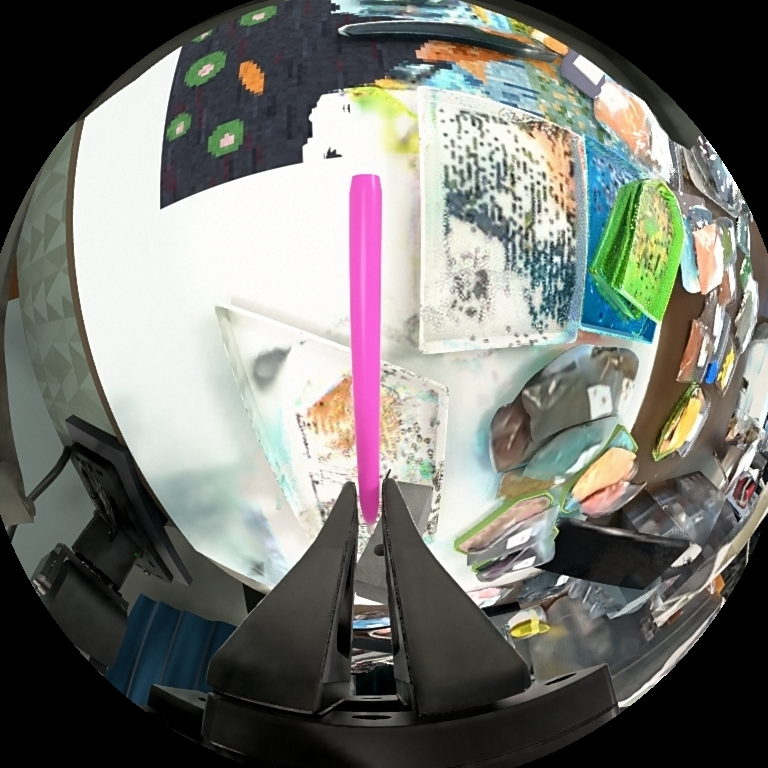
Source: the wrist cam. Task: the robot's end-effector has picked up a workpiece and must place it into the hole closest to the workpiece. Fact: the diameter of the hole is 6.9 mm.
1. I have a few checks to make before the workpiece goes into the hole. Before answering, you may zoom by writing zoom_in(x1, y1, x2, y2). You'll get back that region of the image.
zoom_in(330, 470, 430, 570)
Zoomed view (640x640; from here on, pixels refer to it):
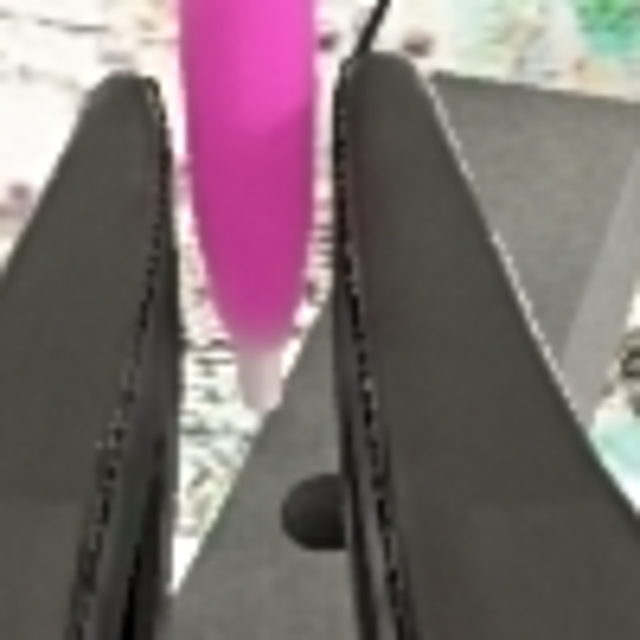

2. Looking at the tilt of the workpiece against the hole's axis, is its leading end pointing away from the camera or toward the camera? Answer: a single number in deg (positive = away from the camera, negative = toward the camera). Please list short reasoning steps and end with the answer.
If it were straight, the workpiece would be seen about 37° from end-on
It's seen about 31° from end-on
Its tail end leans 37 - 31 = 6° toward the camera, so its leading end points away from the camera
So: +6

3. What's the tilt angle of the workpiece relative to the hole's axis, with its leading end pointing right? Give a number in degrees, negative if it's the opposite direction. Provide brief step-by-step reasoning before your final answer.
Leading end at (260, 395)
30 mm back along its center line: (250, 114)
If it were straight, that would be at (189, 76)
The difference has a component of 51.7 px right
At about 18.28 px/mm, that's 51.7 / 18.28 = 2.8 mm
Its tail end leans asin(2.8 / 30) = 5° that way, so its leading end points left
So: -5

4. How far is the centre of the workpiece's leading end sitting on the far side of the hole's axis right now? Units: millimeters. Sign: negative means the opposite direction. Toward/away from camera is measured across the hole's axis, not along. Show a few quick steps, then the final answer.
Leading end at (260, 395), hole at (329, 512)
Gap along the axis ≈ 12.8 mm
Pushed straight in, it lands at (284, 496)
Its miss has a component of 23.4 px away from the camera
Scale that way ≈ 11.23 px/mm
Offset = 23.4 / 11.23 = 2.1 mm
So: +2.1
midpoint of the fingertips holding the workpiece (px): (255, 129)
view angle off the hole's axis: 33°
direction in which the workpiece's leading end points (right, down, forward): [-0.01, 0.88, 0.48]
